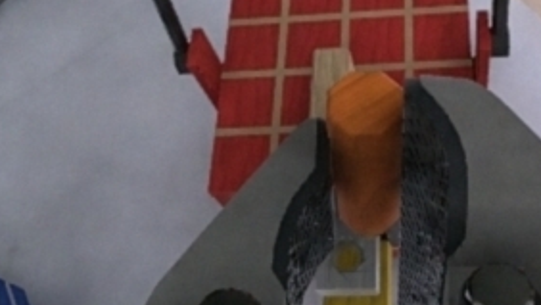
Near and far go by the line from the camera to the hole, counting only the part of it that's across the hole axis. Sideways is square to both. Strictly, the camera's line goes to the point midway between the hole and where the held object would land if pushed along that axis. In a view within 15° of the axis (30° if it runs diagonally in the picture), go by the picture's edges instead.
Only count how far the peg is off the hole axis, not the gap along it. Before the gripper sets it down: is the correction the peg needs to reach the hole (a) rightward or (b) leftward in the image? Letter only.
b
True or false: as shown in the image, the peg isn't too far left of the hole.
True
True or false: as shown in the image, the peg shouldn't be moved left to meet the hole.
False
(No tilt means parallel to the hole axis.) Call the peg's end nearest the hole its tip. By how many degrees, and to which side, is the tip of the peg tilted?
7° to the left
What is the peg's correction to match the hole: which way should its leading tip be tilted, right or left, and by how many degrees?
Right, 7 degrees
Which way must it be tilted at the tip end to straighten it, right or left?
right
